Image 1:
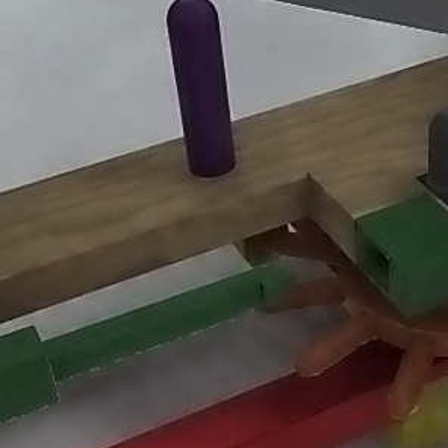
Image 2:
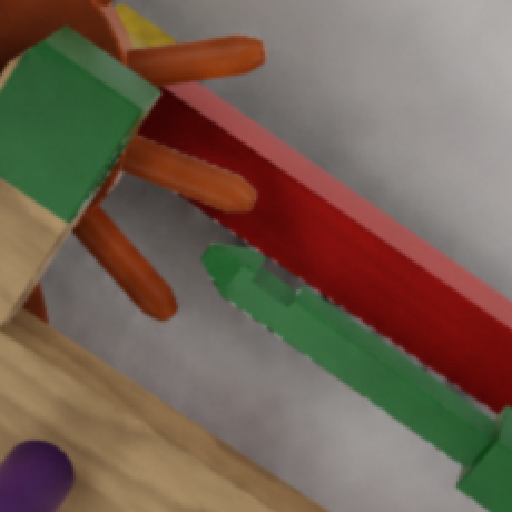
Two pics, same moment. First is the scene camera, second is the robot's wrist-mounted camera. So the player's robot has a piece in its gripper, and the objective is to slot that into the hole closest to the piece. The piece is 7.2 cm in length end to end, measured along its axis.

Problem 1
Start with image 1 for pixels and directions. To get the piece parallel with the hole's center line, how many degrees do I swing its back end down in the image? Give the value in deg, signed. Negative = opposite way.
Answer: 1.7

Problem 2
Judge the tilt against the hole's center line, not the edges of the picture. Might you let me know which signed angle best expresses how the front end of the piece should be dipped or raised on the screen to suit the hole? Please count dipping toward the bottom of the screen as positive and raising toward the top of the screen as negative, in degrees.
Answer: -1.7°

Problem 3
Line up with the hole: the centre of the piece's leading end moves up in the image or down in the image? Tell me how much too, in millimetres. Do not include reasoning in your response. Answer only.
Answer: 2.8 mm down

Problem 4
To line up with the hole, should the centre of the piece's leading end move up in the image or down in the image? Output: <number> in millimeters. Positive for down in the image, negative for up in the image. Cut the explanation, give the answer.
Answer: 2.8

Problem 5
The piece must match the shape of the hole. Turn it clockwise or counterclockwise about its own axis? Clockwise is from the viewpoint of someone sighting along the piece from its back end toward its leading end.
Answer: clockwise

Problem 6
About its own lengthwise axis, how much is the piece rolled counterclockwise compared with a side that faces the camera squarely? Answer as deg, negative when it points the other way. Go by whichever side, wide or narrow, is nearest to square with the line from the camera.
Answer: -32.3
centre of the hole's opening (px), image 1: (376, 264)
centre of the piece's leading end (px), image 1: (293, 275)
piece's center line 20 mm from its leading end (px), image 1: (162, 322)
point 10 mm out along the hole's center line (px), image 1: (317, 287)
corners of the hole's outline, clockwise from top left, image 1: (365, 239), (386, 261), (387, 289), (366, 266)
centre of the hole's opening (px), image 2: (109, 165)
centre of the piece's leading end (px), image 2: (206, 250)
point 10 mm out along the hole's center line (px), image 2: (189, 218)
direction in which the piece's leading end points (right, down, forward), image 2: [-0.80, -0.58, -0.15]
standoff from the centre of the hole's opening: 13.2 mm
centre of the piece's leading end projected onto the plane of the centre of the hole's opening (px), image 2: (99, 179)
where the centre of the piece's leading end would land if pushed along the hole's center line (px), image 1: (372, 245)

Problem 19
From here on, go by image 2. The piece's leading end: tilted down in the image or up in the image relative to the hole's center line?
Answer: up

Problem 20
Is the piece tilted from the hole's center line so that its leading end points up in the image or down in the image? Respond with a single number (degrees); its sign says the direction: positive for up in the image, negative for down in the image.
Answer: 1.6
